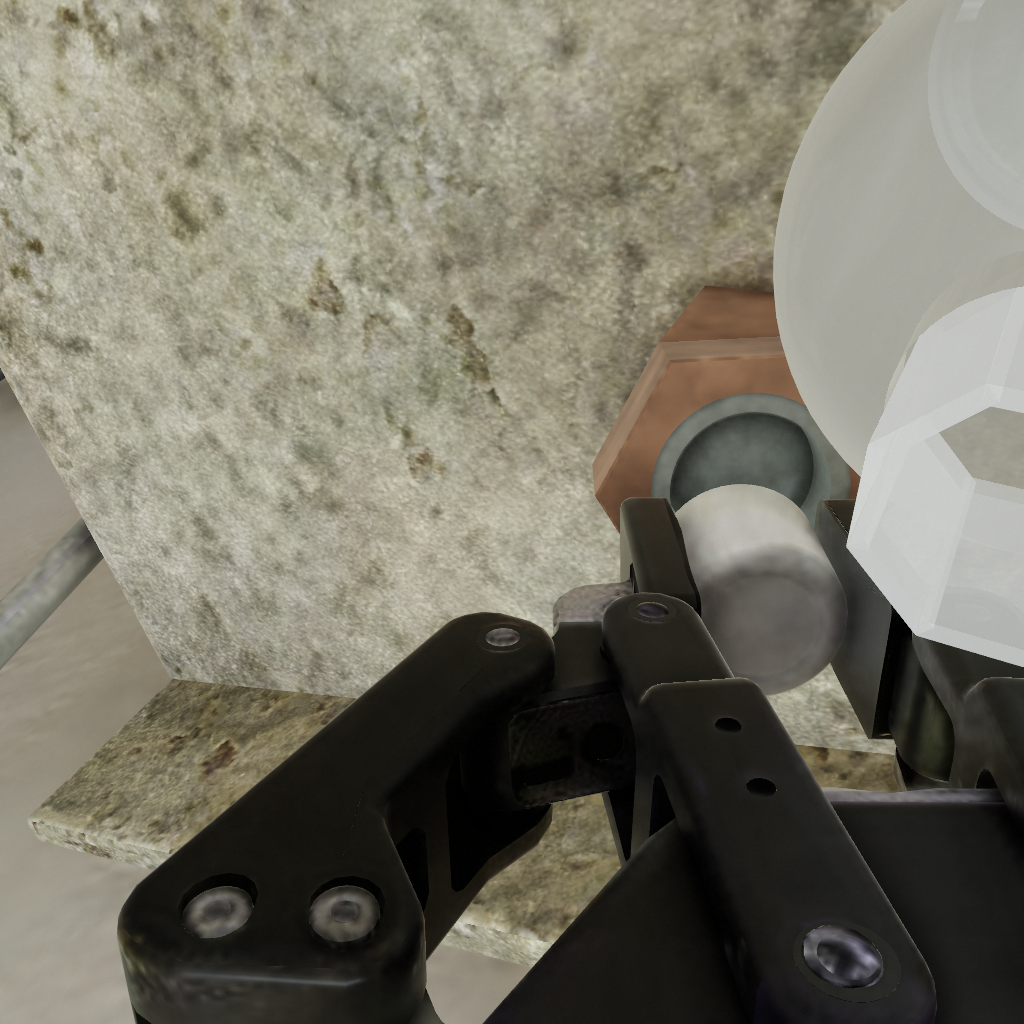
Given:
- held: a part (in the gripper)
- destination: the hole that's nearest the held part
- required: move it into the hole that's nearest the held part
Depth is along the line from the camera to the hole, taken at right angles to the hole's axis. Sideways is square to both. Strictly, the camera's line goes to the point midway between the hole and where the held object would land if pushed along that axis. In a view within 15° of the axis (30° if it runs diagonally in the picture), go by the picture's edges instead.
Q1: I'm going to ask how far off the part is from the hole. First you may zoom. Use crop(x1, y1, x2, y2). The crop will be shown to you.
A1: crop(560, 310, 960, 710)
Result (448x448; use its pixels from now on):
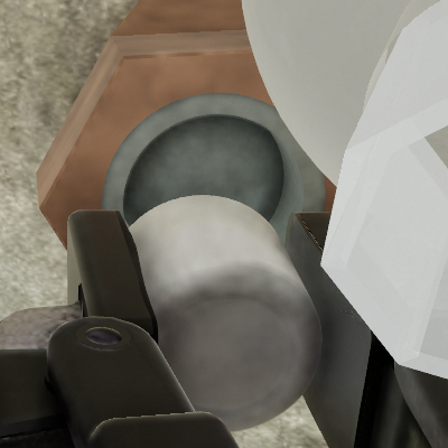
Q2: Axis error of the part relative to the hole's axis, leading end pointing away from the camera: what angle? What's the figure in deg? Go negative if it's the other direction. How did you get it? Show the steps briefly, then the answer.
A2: If it were straight, the part would be seen about 21° from end-on
It's seen about 27° from end-on
Its tail end leans 27 - 21 = 6° further from the camera, so its leading end points nearer to the camera
So: -6
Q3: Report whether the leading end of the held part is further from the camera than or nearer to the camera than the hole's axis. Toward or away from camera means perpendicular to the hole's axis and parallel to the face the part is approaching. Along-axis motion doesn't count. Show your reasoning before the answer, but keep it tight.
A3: Leading end at (196, 276), hole at (212, 202)
Gap along the axis ≈ 23.4 mm
Pushed straight in, it lands at (175, 231)
Its miss has a component of 8.7 px further from the camera
Scale that way ≈ 5.68 px/mm
Offset = 8.7 / 5.68 = 1.5 mm
So: further
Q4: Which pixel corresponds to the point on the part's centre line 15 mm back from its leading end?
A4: (213, 323)
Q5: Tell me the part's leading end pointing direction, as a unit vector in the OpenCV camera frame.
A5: [0.04, -0.39, 0.92]
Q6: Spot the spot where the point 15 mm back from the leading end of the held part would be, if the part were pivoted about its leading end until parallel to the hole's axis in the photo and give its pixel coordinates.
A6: (213, 312)
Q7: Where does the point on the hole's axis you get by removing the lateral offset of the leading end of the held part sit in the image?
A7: (239, 243)
